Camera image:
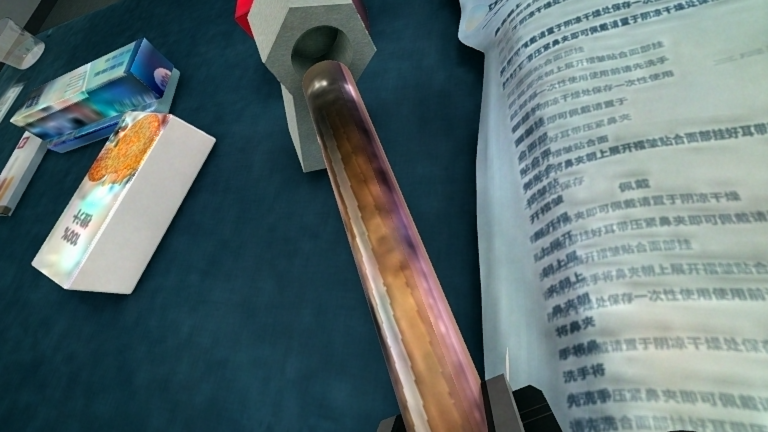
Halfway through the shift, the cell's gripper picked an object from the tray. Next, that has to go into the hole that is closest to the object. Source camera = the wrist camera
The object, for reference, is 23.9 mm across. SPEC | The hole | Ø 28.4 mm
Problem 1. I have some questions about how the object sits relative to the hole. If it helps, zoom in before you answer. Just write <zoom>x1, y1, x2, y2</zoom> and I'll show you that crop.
<zoom>210, 0, 490, 280</zoom>
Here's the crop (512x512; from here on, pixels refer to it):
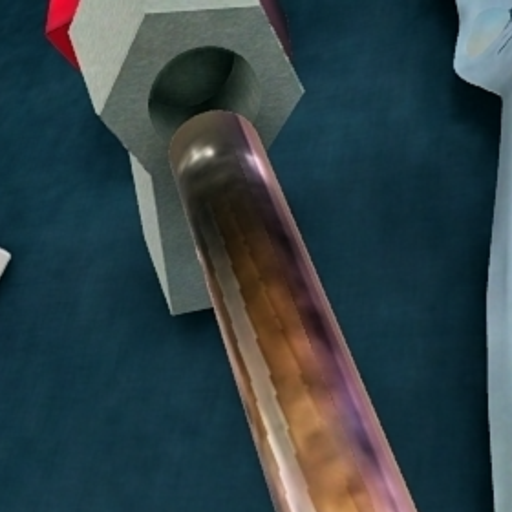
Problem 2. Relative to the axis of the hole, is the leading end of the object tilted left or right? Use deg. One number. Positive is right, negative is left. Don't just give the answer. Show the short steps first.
Leading end at (213, 148)
50 mm back along its center line: (264, 289)
If it were straight, that would be at (278, 282)
The difference has a component of 15.3 px left
At about 4.52 px/mm, that's 15.3 / 4.52 = 3.4 mm
Its tail end leans asin(3.4 / 50) = 4° that way, so its leading end points right
Answer: 4
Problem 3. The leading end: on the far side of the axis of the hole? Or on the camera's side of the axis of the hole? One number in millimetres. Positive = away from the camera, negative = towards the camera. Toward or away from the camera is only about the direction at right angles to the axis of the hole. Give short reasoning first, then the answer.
Leading end at (213, 148), hole at (206, 103)
Gap along the axis ≈ 2.1 mm
Pushed straight in, it lands at (211, 144)
Its miss has a component of 38.3 px away from the camera
Scale that way ≈ 3.48 px/mm
Offset = 38.3 / 3.48 = 11.0 mm
Answer: 11.0
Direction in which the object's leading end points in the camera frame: [-0.30, -0.81, 0.51]
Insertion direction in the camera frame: [-0.36, -0.78, 0.51]
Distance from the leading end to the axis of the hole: 11.5 mm
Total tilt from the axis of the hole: 4 degrees
